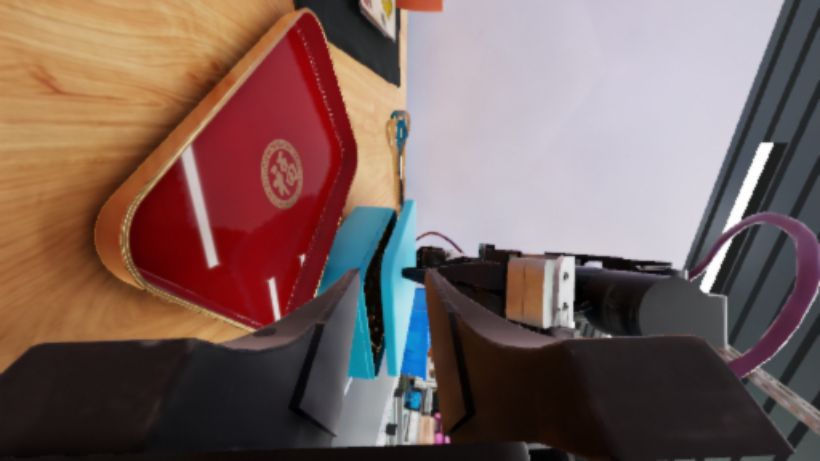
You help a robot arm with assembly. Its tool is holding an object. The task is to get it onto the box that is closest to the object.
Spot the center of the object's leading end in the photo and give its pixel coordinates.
[399, 279]

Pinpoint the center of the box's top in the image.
[386, 287]

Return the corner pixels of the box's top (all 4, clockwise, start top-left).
[396, 203], [400, 290], [375, 386], [361, 280]

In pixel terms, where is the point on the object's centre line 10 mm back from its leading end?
[406, 280]

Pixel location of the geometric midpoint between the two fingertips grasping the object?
[402, 274]

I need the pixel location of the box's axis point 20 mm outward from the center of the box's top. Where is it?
[400, 288]

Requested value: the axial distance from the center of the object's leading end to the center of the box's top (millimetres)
18 mm

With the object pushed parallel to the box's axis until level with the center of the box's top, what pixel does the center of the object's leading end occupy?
[386, 278]

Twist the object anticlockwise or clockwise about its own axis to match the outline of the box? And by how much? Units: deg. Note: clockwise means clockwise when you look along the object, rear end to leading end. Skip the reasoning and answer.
Anticlockwise, 1.8°

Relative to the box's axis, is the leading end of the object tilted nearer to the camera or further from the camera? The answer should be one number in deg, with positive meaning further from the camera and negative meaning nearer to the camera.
-0.3
